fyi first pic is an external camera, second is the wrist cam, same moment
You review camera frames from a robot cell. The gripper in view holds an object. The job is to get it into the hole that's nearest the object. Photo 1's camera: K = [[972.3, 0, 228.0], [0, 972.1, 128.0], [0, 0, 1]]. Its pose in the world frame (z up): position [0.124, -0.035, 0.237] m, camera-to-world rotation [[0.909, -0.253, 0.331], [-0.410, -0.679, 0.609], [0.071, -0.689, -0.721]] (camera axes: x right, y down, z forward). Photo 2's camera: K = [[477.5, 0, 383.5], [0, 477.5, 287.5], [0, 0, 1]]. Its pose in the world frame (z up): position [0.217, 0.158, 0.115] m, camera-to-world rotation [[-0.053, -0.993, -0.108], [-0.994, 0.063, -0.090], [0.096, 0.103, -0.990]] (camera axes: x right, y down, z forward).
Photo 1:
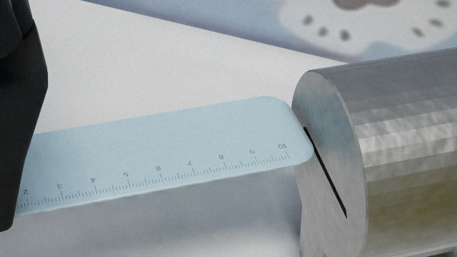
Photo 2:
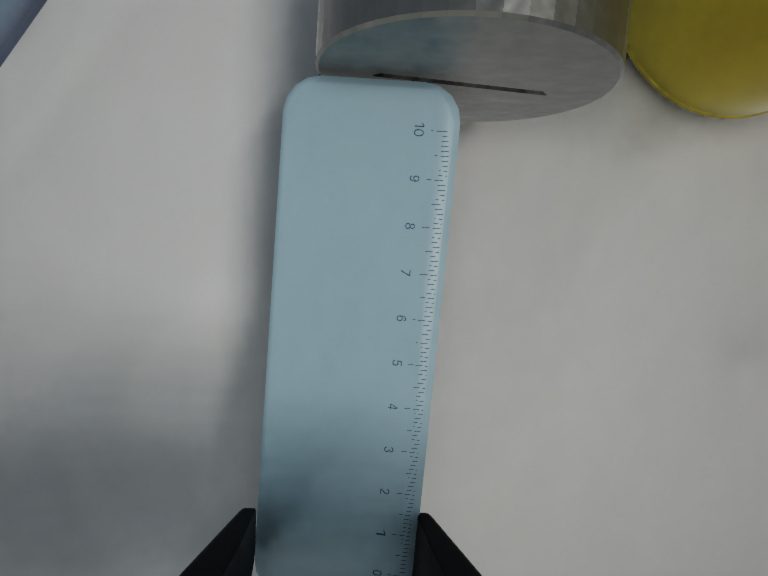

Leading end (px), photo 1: [300, 124]
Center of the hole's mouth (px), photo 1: [324, 169]
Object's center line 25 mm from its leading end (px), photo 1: [227, 136]
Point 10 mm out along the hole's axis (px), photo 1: [294, 174]
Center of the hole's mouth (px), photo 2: [462, 84]
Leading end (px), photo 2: [373, 78]
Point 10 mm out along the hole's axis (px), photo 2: [457, 131]
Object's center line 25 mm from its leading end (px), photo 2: [363, 198]
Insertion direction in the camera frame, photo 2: [0.08, -0.99, -0.10]
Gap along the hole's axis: 1.2 mm
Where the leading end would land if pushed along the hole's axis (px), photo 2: [373, 72]
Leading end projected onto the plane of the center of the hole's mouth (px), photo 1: [304, 123]
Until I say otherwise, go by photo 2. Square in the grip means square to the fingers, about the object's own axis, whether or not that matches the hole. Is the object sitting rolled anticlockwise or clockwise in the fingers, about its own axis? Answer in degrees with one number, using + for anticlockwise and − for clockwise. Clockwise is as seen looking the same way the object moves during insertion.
10
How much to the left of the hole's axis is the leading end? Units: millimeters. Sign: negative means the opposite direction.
18.9
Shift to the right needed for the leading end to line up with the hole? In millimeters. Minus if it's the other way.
18.9
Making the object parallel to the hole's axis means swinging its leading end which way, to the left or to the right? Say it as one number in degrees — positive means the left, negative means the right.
1
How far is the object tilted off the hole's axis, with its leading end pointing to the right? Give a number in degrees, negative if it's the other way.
1
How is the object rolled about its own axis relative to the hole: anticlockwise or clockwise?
Anticlockwise
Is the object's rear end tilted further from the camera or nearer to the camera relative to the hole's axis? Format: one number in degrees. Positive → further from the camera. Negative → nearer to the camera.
1
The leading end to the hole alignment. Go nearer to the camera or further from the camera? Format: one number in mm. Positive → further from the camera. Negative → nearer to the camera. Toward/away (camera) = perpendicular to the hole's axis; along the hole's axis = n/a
3.9
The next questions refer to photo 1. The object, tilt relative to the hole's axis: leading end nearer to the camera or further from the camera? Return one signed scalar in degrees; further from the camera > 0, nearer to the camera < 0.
-1
